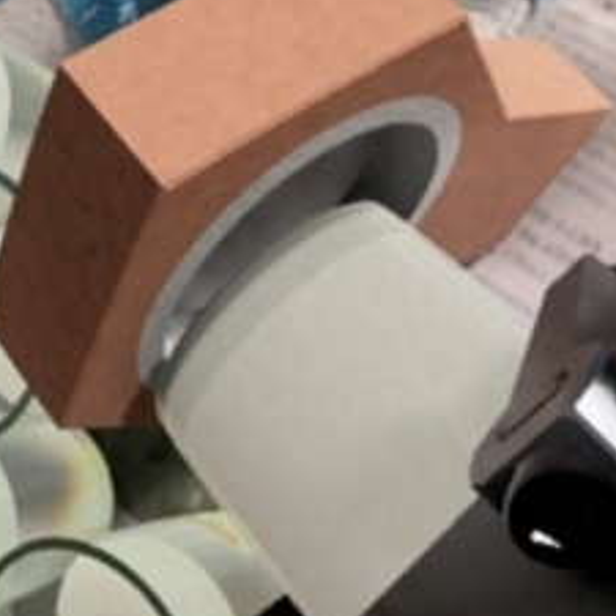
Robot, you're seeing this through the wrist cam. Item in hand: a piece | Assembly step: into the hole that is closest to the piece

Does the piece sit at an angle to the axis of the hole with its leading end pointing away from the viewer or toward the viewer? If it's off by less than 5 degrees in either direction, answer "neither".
neither
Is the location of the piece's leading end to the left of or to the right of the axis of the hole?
left
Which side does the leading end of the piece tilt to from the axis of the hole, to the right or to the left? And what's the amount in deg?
2 degrees left
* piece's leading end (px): [270, 311]
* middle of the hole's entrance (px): [307, 255]
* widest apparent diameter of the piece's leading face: 306 px
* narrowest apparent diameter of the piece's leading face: 97 px
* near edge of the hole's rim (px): [264, 195]
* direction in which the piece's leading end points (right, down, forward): [-0.69, -0.71, 0.12]
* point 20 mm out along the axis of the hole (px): [383, 339]
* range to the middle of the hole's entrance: 15.4 cm
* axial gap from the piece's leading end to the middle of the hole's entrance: 0.0022 m
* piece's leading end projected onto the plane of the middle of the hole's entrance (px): [262, 302]
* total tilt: 2 degrees
